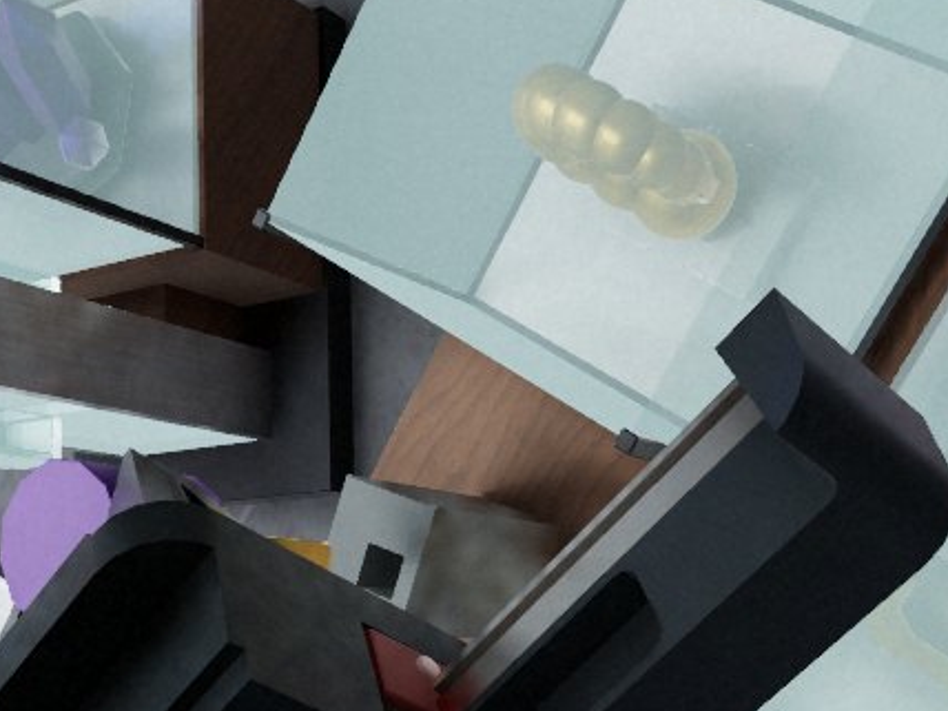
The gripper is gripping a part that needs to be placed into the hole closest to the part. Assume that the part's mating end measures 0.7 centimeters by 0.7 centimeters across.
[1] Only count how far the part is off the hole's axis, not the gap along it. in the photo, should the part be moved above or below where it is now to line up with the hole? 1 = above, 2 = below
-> 2

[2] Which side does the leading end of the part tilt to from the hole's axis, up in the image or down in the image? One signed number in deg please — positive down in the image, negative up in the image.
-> -0.1

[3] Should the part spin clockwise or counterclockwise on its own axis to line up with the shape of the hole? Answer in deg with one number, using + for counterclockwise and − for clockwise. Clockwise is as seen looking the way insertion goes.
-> -13.5

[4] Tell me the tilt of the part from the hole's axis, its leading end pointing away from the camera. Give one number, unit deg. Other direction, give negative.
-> -0.1

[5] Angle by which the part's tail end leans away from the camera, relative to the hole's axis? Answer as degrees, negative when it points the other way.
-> 0.1
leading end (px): (321, 562)
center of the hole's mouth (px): (380, 571)
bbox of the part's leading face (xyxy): [305, 544, 336, 581]
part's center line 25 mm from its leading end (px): (220, 555)
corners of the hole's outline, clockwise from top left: (368, 542), (404, 556), (391, 600), (355, 585)
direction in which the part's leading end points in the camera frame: [0.53, 0.03, 0.85]

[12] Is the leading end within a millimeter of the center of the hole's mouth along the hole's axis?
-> no
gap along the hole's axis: 17 mm
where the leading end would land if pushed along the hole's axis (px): (379, 567)
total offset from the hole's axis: 1 mm
